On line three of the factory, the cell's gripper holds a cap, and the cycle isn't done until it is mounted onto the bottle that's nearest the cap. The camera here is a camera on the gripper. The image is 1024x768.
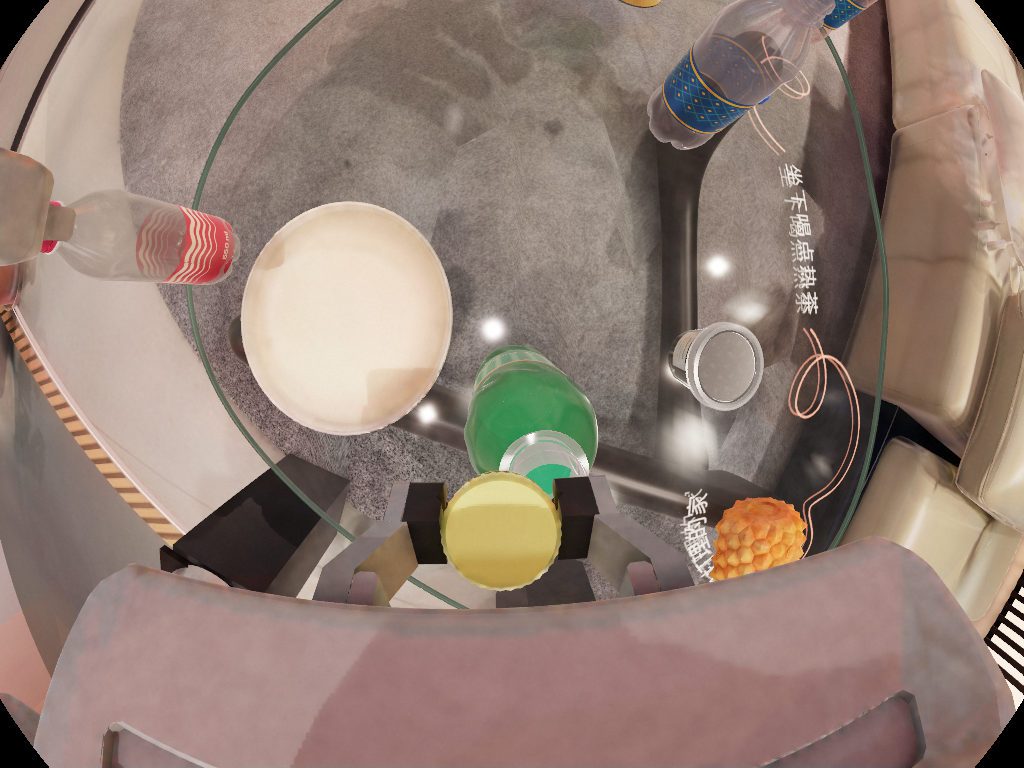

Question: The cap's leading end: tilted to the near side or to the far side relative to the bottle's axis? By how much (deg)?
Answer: Far side, 20°
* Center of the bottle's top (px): (550, 494)
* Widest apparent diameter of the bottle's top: 79 px
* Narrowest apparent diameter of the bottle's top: 69 px
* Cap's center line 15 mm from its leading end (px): (501, 532)
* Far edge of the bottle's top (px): (555, 528)
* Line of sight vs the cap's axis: 9°
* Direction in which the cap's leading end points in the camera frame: [-0.03, 0.18, 0.98]
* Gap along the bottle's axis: 15 mm
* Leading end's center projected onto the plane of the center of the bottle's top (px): (500, 501)
